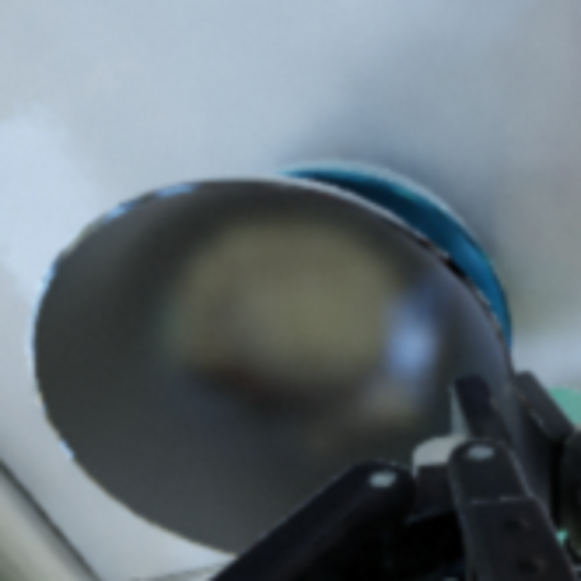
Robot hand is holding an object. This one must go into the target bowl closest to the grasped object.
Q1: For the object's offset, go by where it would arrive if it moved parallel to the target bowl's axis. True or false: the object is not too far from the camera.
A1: True
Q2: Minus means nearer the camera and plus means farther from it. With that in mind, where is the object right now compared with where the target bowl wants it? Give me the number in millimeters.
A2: -7.9 mm
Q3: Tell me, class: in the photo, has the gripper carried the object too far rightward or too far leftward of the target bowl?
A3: It has carried it too far leftward.
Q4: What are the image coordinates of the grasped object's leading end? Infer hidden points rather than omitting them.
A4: (297, 314)
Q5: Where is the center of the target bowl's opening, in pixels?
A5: (337, 341)
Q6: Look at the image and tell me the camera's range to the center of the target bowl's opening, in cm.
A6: 22.7 cm
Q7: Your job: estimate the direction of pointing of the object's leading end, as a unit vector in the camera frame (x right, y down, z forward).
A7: [0.02, -0.55, 0.83]
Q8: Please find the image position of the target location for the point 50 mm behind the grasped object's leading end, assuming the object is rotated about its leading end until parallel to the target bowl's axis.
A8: (264, 409)
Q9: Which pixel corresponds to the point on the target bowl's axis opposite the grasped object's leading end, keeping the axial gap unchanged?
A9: (335, 347)
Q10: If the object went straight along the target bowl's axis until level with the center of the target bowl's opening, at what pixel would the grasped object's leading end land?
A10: (300, 307)
